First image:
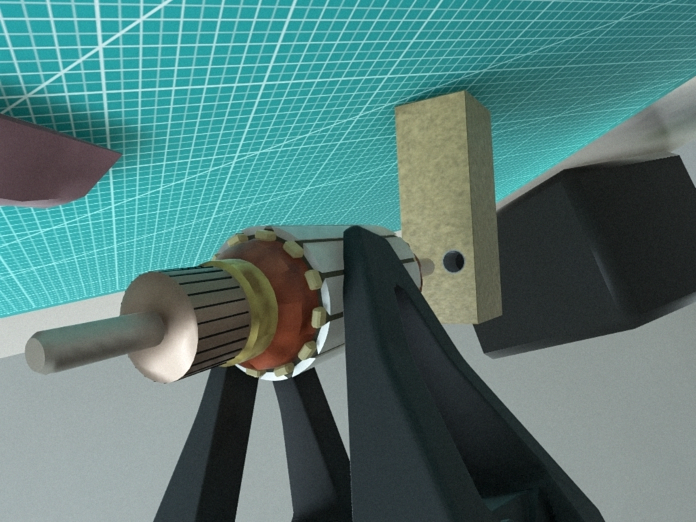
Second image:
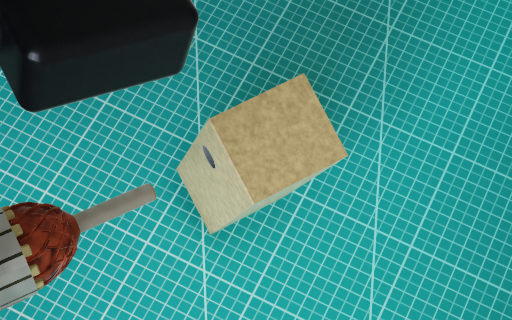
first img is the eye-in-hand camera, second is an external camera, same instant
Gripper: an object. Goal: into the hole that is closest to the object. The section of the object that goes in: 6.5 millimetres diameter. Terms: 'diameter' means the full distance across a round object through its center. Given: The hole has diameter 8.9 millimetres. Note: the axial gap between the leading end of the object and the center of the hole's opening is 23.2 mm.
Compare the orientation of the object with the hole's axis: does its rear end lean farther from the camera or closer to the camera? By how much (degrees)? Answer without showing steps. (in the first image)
3° closer
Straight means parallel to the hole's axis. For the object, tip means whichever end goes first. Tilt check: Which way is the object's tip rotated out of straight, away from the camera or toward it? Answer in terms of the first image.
The tip is rotated 3° away from the camera.
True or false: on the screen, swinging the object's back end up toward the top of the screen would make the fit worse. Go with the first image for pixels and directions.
False
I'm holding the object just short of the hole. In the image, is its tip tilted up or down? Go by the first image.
Up
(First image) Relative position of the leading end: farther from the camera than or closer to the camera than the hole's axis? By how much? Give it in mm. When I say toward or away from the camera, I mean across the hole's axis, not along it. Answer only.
2.1 mm farther
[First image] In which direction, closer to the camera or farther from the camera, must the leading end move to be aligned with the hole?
Closer
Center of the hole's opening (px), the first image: (453, 261)
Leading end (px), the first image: (427, 266)
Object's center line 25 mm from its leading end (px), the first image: (400, 272)
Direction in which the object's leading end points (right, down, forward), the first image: [0.48, -0.07, 0.88]
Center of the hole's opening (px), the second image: (208, 157)
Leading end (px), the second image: (153, 190)
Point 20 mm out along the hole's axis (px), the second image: (158, 182)
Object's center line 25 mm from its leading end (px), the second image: (86, 220)
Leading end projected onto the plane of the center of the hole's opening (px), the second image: (212, 161)
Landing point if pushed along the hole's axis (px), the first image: (448, 265)
